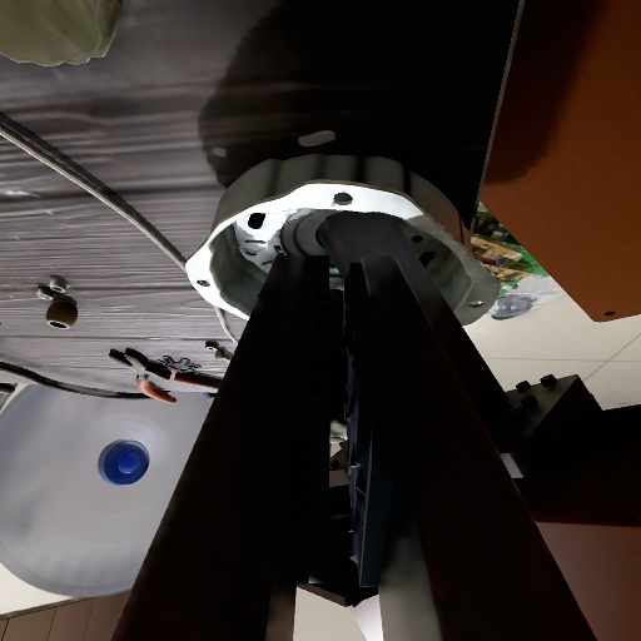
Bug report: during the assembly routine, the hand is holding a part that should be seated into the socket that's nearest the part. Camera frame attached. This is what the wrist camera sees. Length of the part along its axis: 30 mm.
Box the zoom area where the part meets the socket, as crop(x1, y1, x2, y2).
crop(190, 130, 510, 450)
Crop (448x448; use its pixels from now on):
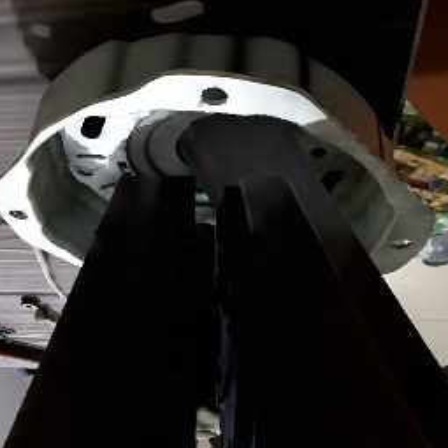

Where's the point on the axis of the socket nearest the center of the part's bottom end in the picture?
(202, 233)

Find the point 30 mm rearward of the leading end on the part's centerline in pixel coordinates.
(201, 432)

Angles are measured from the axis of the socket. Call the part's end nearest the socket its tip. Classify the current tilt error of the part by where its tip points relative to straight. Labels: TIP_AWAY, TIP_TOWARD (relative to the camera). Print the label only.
TIP_AWAY

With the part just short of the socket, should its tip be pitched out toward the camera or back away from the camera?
Out toward the camera

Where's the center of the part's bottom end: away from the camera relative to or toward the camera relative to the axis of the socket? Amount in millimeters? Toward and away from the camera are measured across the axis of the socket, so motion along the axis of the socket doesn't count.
Toward, 2 mm

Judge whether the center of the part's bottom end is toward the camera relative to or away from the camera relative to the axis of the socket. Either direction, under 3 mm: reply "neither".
neither

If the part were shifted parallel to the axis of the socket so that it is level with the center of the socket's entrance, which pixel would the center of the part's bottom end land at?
(214, 88)

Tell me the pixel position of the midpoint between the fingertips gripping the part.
(202, 264)

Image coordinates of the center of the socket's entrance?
(214, 96)

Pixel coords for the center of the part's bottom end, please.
(201, 227)

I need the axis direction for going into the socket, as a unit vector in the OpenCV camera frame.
[0.09, -0.90, 0.42]

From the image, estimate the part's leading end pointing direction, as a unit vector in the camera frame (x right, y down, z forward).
[0.02, -0.87, 0.49]

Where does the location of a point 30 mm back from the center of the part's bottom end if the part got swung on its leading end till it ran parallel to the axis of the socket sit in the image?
(182, 435)
